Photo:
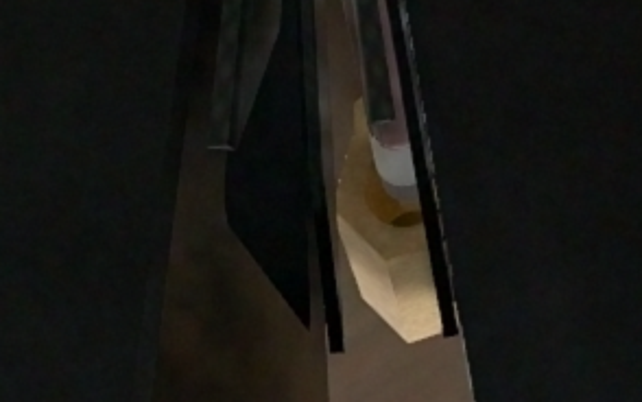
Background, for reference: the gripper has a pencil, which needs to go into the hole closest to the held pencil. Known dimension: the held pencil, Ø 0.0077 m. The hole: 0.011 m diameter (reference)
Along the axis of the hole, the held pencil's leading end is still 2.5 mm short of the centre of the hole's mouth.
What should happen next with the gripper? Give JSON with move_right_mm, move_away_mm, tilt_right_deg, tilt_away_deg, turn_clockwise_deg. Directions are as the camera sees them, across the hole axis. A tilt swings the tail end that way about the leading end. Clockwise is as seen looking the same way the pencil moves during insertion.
{"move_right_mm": -0.7, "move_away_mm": 0.3, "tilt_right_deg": -1, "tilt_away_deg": -9, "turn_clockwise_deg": 0}
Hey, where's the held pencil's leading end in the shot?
(408, 180)
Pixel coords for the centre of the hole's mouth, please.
(403, 185)
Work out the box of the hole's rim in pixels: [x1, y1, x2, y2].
[362, 144, 445, 227]
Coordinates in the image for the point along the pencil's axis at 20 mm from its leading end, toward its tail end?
(395, 101)
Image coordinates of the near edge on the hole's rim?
(412, 226)
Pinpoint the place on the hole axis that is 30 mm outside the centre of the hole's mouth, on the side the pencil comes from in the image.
(386, 100)
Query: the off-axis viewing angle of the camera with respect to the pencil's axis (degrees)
28 deg
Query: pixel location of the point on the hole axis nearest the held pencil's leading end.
(402, 179)
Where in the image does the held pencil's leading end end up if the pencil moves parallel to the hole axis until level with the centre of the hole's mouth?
(409, 186)
